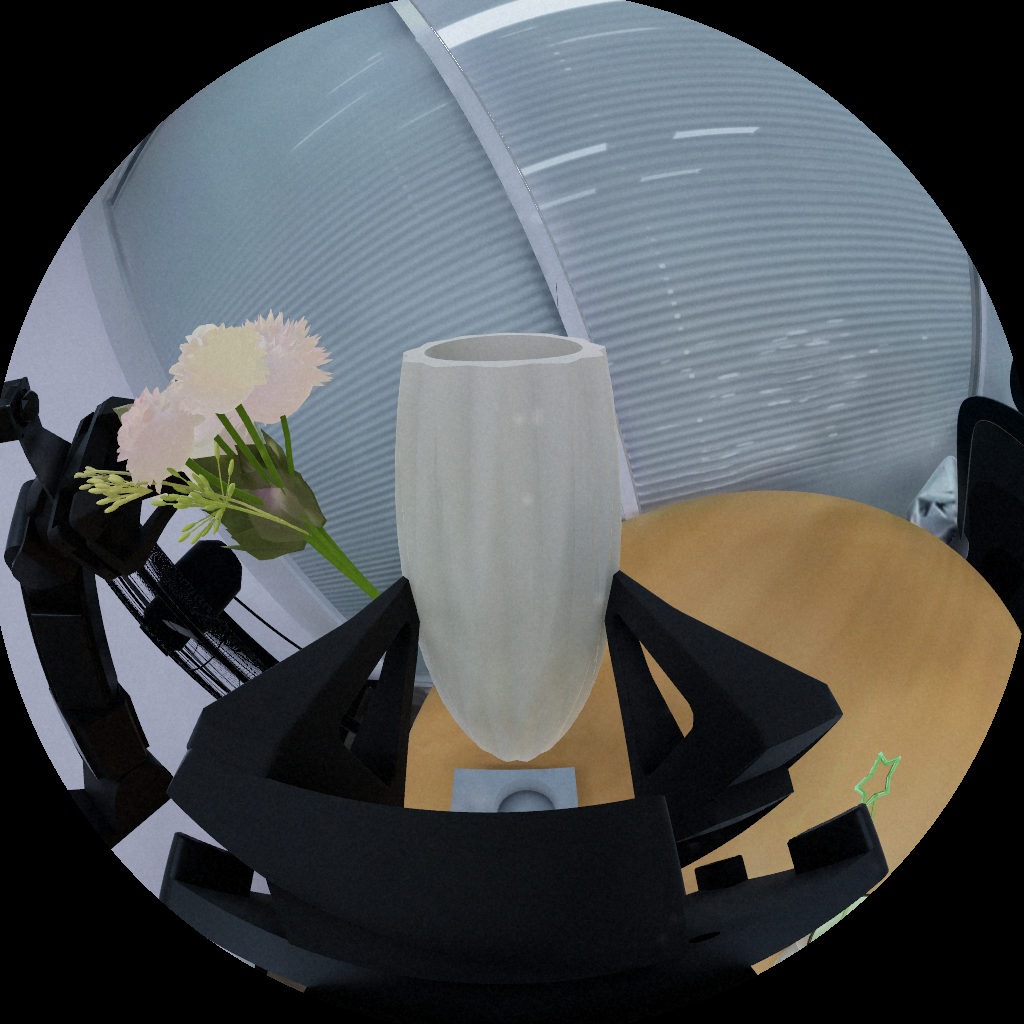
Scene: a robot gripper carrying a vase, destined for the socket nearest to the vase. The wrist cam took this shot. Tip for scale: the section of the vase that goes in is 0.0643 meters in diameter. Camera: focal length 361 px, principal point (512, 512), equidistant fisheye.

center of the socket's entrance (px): (526, 805)
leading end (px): (516, 727)
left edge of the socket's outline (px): (493, 806)
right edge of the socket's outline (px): (558, 803)
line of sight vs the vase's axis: 20.2°
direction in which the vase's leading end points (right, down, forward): [0.02, 0.81, 0.58]
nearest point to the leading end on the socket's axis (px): (523, 726)
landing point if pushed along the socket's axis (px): (521, 805)
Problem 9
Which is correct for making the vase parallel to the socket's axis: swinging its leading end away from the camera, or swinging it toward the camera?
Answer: toward
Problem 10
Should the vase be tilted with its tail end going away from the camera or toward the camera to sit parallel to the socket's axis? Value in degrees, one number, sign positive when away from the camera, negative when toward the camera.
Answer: 9.7
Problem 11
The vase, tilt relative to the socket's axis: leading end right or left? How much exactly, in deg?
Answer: left, 0.7°
